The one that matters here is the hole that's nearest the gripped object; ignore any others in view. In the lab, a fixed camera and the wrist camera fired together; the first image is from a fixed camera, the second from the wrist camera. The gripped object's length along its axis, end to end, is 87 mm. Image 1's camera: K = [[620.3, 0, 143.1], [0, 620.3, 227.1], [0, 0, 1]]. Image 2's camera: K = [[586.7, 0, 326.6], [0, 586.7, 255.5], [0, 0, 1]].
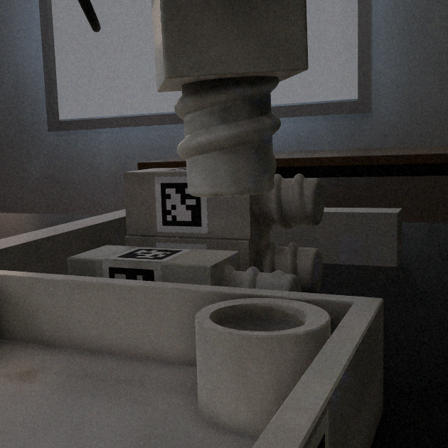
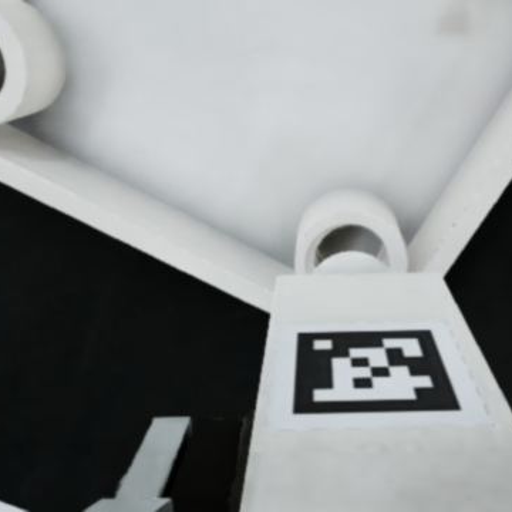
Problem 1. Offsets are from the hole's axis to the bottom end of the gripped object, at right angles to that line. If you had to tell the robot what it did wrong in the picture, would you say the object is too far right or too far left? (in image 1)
I'd say it's too far left.

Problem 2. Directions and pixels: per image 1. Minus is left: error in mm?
-6 mm

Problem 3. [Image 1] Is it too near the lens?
Yes
